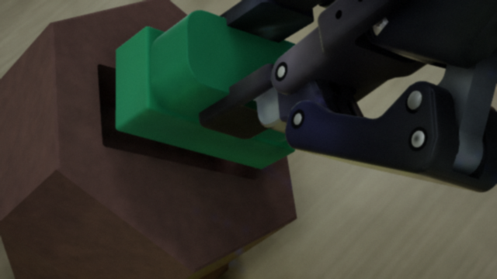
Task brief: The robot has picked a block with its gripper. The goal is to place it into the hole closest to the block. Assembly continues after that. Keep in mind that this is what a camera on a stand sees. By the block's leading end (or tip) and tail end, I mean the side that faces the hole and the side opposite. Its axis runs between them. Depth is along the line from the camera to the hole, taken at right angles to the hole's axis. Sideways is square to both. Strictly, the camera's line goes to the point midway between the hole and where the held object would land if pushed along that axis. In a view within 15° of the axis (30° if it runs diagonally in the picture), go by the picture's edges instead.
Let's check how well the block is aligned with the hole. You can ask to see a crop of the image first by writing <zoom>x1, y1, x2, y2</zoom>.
<zoom>60, 0, 330, 270</zoom>
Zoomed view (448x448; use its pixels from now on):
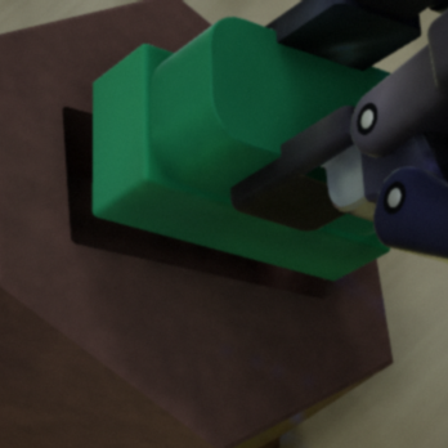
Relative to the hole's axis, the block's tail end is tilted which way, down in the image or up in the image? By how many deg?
Down, 5°
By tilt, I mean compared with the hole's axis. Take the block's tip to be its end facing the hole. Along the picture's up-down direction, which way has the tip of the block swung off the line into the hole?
Upward
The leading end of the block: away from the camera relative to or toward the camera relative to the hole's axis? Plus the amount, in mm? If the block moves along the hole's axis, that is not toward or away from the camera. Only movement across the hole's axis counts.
0 mm
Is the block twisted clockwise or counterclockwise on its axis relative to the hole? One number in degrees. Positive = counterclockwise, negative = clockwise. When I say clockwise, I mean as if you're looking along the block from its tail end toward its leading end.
-1
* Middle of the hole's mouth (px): (198, 205)
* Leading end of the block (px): (218, 184)
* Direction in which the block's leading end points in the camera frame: [-0.62, 0.35, 0.70]
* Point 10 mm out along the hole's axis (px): (223, 183)
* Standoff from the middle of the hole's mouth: 9 mm
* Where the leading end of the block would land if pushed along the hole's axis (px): (195, 203)
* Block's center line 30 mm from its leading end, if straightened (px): (301, 113)
